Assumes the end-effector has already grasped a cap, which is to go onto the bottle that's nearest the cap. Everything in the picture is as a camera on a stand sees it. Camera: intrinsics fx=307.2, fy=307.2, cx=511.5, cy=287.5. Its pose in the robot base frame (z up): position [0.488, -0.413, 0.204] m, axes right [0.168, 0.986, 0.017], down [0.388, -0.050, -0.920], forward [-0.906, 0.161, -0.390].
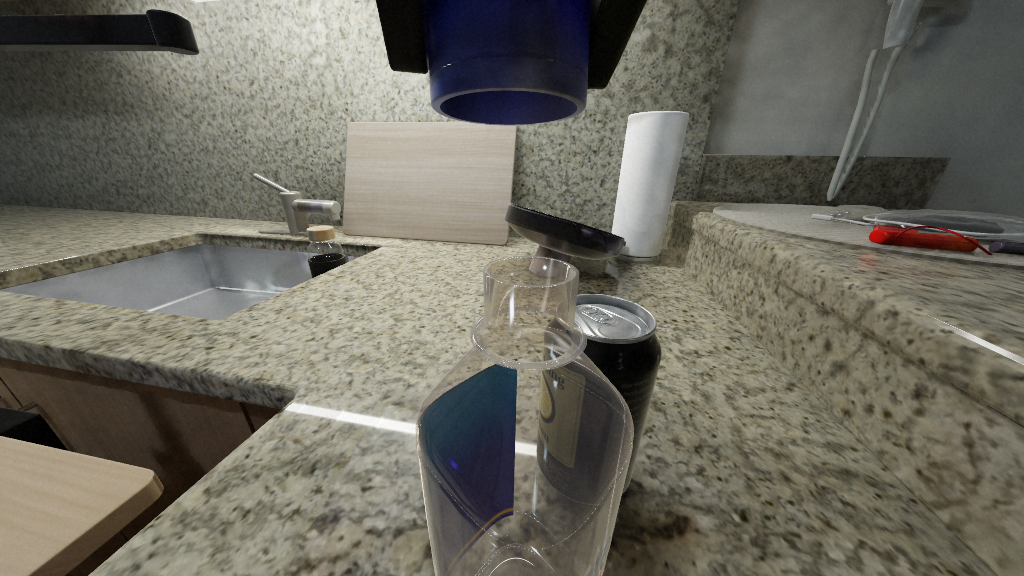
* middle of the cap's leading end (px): (508, 111)
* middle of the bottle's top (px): (530, 269)
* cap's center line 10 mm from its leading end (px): (508, 52)
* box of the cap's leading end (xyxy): [430, 87, 586, 126]
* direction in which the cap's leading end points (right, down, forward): [0.00, 0.95, 0.30]
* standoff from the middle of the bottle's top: 3.59 cm
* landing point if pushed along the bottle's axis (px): (506, 276)
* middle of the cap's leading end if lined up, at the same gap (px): (537, 115)
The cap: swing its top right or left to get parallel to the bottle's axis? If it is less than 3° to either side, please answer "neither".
neither
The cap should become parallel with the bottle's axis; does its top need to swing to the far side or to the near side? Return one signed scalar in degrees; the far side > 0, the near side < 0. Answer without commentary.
-5
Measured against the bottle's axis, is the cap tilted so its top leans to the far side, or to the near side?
far side
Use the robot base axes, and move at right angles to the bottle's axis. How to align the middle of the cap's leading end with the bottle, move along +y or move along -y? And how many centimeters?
0.71 cm +y
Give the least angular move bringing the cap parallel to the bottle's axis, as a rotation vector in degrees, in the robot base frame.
[0, 5, 0]
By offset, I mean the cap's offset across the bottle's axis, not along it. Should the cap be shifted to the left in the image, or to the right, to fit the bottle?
It should be shifted to the right.
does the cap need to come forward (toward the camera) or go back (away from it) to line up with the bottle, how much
back, 5.5 mm
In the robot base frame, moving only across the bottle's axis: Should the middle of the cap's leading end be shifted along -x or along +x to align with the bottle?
-x
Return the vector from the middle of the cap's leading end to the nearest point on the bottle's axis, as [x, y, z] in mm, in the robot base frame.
[-4.2, 7.1, 0.0]
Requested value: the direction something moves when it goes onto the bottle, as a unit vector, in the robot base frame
[0.00, 0.00, -1.00]
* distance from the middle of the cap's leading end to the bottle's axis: 0.82 cm
